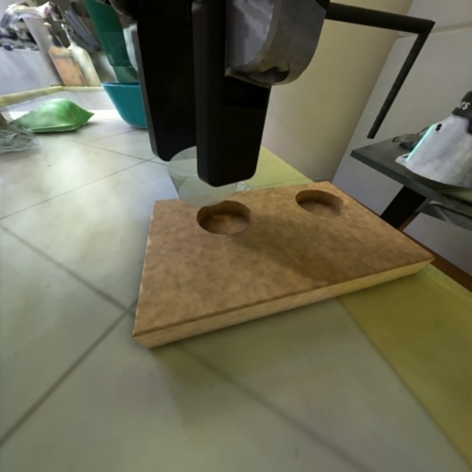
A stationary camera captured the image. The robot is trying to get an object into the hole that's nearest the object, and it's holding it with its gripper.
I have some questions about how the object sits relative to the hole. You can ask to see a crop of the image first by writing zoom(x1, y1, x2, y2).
zoom(150, 150, 300, 300)
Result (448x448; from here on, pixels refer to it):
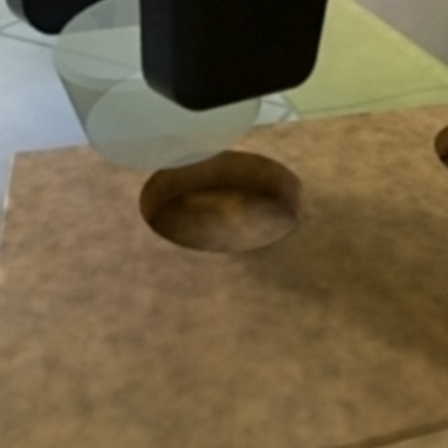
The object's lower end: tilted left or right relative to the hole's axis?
Right
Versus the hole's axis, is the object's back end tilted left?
Yes
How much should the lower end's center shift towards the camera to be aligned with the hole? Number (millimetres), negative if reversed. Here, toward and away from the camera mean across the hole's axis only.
4.6
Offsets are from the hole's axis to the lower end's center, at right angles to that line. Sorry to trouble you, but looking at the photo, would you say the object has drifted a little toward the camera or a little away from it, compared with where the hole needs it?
away
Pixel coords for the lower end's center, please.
[173, 109]
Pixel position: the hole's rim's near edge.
[230, 252]
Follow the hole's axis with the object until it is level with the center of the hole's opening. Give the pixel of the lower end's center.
[180, 181]
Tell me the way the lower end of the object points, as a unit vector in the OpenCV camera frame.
[0.10, 0.62, 0.78]
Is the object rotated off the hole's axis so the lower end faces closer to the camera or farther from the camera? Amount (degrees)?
6 degrees farther
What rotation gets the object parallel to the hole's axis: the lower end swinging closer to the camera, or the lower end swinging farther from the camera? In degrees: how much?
6 degrees closer
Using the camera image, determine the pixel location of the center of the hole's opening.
[223, 195]
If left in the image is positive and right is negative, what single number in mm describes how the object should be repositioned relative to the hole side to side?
-7.1 mm
